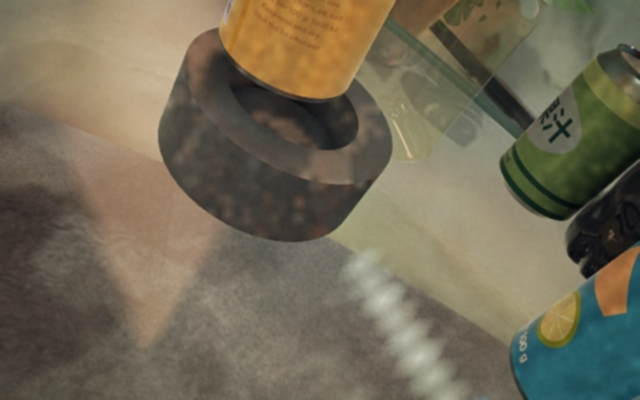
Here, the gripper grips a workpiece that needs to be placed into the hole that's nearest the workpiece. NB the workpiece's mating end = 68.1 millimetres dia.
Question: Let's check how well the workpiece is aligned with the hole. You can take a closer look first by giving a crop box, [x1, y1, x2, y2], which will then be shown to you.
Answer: [110, 0, 400, 290]
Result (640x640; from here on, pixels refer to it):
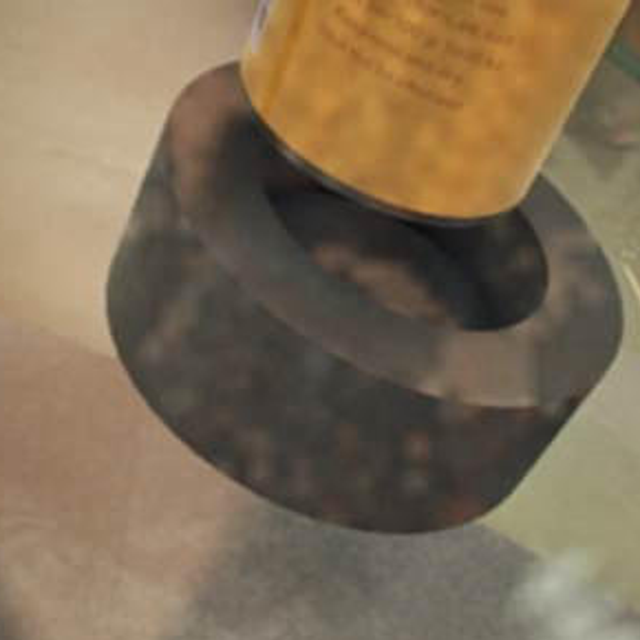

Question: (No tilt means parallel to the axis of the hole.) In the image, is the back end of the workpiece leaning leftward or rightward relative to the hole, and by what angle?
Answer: Leftward, 3.2°

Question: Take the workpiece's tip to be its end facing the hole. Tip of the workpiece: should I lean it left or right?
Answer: Left.

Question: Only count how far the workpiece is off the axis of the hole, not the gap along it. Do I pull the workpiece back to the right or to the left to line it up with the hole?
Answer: right

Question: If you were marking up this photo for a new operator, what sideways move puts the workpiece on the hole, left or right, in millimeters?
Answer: Right, 13.8 mm

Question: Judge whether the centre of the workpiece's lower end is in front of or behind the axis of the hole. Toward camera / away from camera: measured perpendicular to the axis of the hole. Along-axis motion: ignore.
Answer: behind

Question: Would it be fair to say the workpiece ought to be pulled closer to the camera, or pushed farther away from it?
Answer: pulled
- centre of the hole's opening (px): (410, 215)
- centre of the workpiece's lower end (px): (386, 127)
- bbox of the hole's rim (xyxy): [260, 111, 548, 331]
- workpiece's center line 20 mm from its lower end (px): (421, 49)
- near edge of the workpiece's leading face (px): (344, 197)
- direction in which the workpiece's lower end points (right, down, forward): [-0.40, 0.67, 0.62]
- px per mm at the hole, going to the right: 4.5
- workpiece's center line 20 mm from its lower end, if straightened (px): (425, 52)
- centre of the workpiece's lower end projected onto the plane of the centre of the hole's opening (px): (362, 172)
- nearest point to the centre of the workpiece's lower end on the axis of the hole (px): (435, 171)
